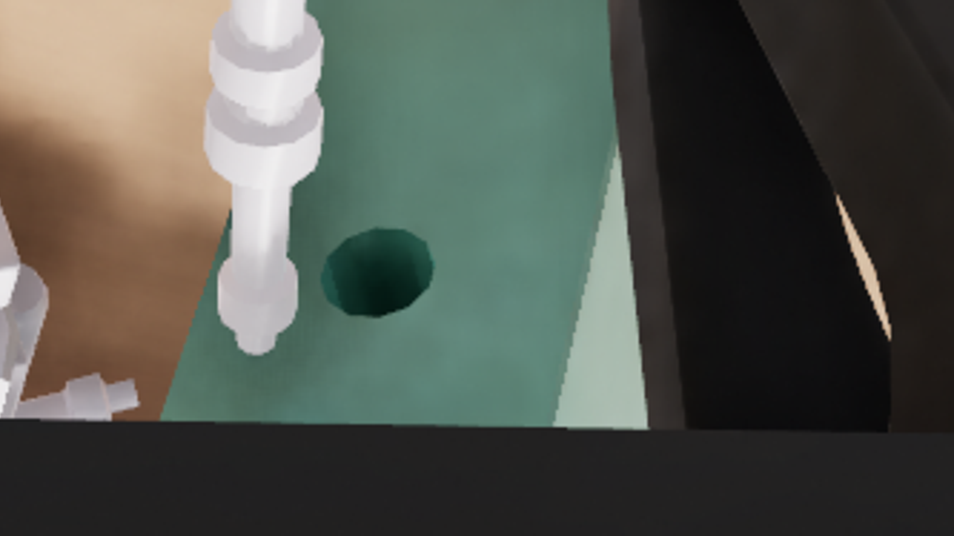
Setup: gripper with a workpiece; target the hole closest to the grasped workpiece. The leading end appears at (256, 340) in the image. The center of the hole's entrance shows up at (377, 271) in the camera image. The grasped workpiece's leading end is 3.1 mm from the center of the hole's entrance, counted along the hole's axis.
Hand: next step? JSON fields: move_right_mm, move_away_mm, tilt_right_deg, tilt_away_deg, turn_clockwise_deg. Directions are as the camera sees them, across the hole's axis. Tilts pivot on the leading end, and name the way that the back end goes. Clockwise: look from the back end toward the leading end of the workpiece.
{"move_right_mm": 7.7, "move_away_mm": 5.0, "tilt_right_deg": -14, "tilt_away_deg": 0, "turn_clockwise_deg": 0}
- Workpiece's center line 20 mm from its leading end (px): (265, 72)
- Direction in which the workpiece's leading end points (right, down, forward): [-0.03, 0.81, 0.58]
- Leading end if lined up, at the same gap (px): (367, 236)
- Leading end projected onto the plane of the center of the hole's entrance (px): (267, 375)
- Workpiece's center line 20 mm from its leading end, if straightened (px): (176, 92)
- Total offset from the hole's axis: 9.2 mm
